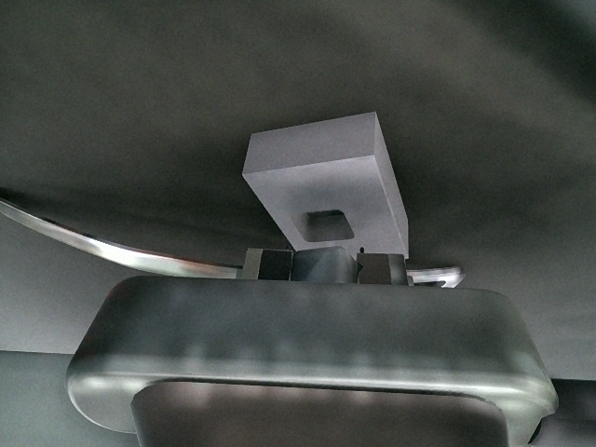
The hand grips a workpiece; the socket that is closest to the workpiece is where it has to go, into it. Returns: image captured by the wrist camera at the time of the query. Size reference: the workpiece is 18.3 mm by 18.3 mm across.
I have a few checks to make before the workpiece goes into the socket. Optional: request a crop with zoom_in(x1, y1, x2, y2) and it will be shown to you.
zoom_in(270, 190, 400, 320)
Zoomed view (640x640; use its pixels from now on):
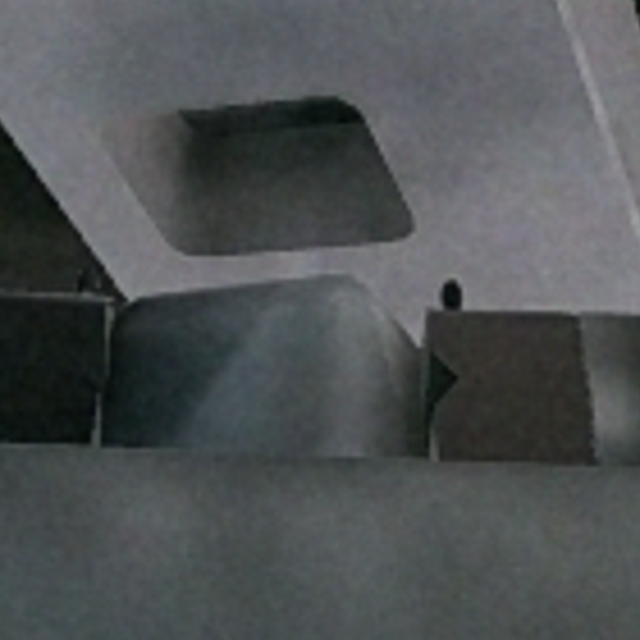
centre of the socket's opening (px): (259, 182)
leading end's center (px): (275, 321)
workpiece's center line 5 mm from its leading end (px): (273, 389)
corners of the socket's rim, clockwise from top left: (86, 121), (352, 92), (423, 239), (177, 260)
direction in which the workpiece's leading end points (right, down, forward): [0.06, -0.88, 0.47]
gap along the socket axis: 10.8 mm
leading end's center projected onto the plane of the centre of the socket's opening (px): (289, 186)
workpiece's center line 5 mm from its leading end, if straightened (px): (269, 387)

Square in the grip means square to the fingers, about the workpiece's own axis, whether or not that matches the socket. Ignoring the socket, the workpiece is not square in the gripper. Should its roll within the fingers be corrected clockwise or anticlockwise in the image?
Clockwise

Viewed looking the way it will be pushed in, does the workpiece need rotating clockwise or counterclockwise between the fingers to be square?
clockwise

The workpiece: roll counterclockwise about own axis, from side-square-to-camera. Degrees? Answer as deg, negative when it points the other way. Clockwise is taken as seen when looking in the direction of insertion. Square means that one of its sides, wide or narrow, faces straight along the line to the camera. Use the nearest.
22

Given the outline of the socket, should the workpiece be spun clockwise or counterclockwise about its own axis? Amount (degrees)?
4° clockwise

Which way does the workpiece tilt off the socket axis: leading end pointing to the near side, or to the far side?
near side
